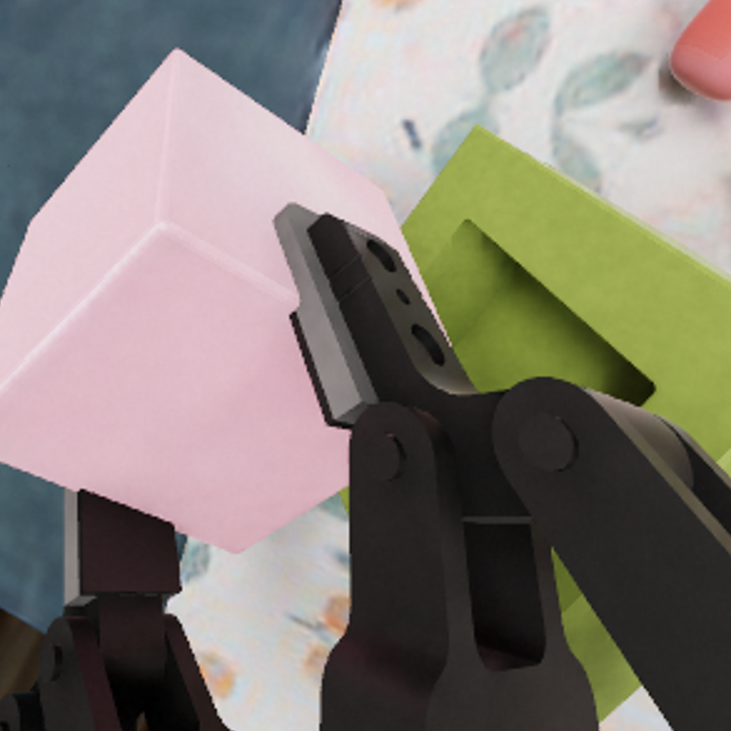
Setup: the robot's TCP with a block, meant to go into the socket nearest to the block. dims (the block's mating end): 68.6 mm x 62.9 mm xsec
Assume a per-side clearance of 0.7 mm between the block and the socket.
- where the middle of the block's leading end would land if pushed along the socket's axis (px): (434, 397)
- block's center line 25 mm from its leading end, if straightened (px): (233, 327)
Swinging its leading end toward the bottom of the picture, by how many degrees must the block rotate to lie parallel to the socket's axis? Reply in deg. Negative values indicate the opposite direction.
-7
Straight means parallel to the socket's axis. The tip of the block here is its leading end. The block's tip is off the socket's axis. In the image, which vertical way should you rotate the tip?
Up
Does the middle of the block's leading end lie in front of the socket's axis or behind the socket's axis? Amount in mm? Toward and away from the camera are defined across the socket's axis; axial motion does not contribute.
6.8 mm behind
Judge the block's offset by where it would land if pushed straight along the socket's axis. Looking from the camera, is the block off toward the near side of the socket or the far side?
Far side
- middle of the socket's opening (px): (457, 388)
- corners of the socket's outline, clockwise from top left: (466, 216), (659, 387), (446, 613), (336, 388)
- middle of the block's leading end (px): (318, 357)
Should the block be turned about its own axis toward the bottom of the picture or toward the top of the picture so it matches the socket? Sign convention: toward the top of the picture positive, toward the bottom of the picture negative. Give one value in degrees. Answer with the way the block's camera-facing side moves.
12
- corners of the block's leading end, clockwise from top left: (226, 329), (384, 189), (481, 406), (237, 558)
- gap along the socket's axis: 39.7 mm
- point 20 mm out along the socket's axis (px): (400, 367)
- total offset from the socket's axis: 7.9 mm
